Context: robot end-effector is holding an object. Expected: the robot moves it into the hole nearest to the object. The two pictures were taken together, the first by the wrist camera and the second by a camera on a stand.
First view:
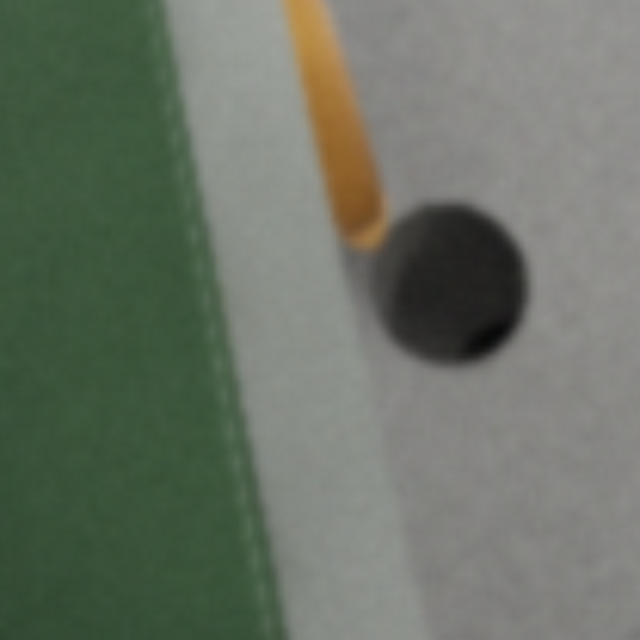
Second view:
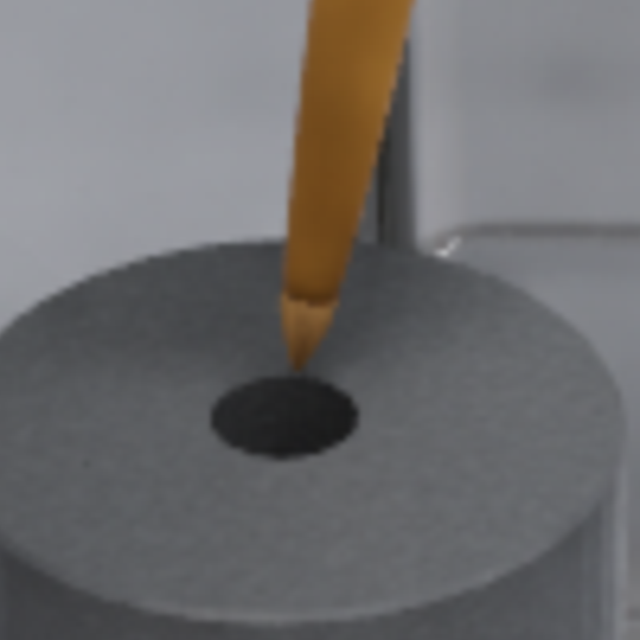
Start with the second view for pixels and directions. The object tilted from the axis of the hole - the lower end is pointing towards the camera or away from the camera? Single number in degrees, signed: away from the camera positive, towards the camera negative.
-5
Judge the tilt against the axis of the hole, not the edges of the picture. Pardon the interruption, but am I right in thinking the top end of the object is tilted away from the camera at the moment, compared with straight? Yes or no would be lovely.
Yes
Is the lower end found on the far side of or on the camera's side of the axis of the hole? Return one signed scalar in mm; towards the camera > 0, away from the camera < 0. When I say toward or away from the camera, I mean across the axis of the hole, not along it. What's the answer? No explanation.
-5.0
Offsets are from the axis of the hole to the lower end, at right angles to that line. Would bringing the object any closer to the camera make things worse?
No
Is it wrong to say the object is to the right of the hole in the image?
No
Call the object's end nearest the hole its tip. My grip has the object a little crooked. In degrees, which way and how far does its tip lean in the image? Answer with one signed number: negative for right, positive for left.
10°
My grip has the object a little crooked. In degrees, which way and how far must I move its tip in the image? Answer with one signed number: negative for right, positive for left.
-10°
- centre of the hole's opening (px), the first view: (447, 283)
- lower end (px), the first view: (374, 248)
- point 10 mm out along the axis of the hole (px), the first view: (422, 244)
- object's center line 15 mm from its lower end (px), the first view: (324, 141)
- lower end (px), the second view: (296, 372)
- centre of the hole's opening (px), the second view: (284, 417)
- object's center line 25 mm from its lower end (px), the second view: (353, 48)
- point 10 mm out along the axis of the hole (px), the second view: (281, 293)
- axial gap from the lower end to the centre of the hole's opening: 0.3 mm
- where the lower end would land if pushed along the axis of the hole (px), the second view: (296, 376)
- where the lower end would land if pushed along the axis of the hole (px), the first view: (375, 249)
